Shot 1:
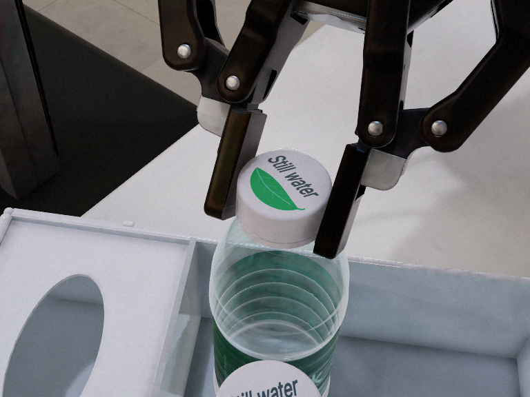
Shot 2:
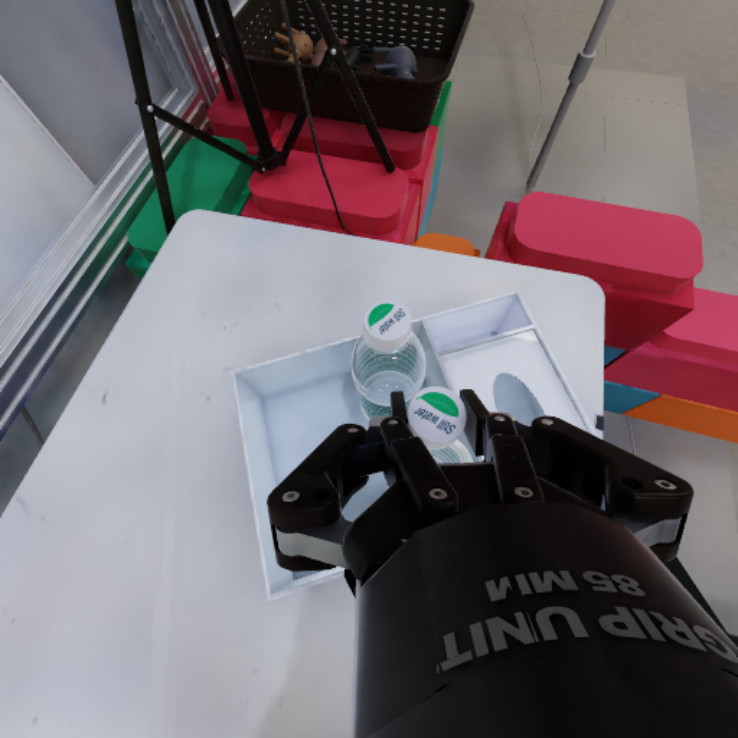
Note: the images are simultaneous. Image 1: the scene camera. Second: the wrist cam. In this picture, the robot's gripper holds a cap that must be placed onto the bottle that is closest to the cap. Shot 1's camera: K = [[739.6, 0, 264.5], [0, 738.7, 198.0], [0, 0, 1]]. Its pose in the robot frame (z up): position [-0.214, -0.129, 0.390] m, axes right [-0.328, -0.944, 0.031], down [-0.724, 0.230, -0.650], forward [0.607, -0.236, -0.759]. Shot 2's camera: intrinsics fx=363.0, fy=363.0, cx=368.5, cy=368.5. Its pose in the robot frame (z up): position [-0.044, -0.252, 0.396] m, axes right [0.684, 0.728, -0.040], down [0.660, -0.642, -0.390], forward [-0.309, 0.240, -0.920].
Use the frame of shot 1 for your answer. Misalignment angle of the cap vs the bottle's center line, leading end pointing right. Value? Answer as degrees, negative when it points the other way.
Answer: 0
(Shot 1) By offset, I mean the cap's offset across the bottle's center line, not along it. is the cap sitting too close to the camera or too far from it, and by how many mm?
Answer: too close to the camera, 22 mm
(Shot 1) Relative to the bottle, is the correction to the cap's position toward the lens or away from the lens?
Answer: Away from the lens
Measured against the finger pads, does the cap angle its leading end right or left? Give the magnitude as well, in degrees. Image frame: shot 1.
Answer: Right, 1 degree
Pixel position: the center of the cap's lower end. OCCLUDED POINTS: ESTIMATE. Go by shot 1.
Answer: [282, 211]
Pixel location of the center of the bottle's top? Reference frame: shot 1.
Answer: [288, 170]
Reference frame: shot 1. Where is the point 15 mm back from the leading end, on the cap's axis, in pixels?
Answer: [284, 182]
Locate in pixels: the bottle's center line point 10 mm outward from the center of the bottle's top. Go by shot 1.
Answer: [290, 151]
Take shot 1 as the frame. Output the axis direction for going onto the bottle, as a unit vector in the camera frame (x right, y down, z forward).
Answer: [-0.03, 0.65, 0.76]
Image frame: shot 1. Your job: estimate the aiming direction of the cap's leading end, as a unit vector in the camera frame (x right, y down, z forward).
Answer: [-0.03, 0.66, 0.75]
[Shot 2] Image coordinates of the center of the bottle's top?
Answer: [447, 459]
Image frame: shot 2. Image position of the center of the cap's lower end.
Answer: [433, 420]
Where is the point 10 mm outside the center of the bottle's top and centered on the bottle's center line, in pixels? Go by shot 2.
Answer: [450, 456]
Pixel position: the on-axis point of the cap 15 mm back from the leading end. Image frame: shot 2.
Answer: [436, 413]
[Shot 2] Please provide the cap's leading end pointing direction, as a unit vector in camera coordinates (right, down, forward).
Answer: [0.03, 0.38, 0.92]
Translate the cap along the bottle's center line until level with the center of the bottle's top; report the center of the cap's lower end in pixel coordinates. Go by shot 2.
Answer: [432, 421]
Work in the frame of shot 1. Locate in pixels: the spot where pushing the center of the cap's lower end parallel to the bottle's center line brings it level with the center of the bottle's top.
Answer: [282, 216]
